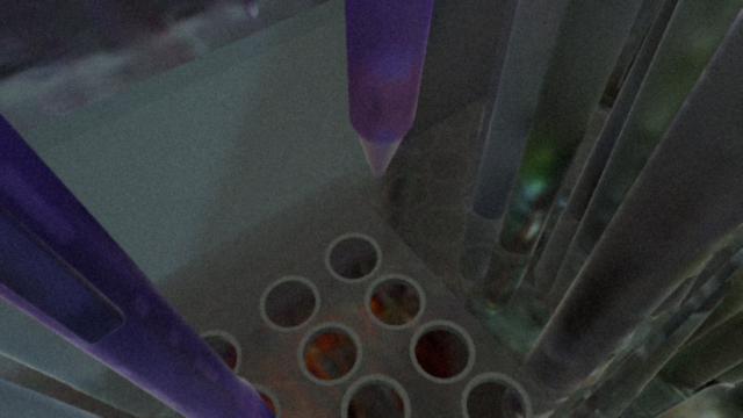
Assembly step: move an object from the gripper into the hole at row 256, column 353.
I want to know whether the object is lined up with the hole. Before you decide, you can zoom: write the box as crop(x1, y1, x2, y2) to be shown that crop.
crop(210, 0, 590, 380)
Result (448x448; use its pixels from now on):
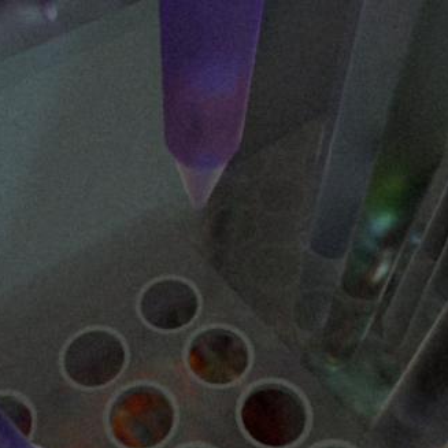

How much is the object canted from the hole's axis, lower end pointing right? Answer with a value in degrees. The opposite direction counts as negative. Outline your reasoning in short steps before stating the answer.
Lower end at [198, 207]
30 mm back along its center line: [207, 50]
If it were straight, that would be at [194, 41]
The difference has a component of 12.4 px right
At about 8.65 px/mm, that's 12.4 / 8.65 = 1.4 mm
Its rear end leans asin(1.4 / 30) = 3° that way, so its lower end points left
Answer: -3

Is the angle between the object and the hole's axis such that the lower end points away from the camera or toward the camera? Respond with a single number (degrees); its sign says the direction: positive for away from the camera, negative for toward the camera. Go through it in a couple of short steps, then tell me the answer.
If it were straight, the object would be seen about 40° from end-on
It's seen about 37° from end-on
Its rear end leans 40 - 37 = 3° toward the camera, so its lower end points away from the camera
Answer: 3

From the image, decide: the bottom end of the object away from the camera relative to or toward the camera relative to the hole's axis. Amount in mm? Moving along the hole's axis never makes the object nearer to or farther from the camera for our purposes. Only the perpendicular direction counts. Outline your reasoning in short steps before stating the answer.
Lower end at [198, 207], hole at [169, 303]
Gap along the axis ≈ 30.9 mm
Pushed straight in, it lands at [200, 306]
Its miss has a component of 5.6 px toward the camera
Scale that way ≈ 4.29 px/mm
Offset = 5.6 / 4.29 = 1.3 mm
Answer: Toward, 1.3 mm
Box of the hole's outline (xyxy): [140, 279, 197, 328]
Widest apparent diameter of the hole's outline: 57 px
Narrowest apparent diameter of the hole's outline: 49 px
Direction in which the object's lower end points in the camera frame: [-0.03, 0.54, 0.84]
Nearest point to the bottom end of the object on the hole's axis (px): [158, 203]
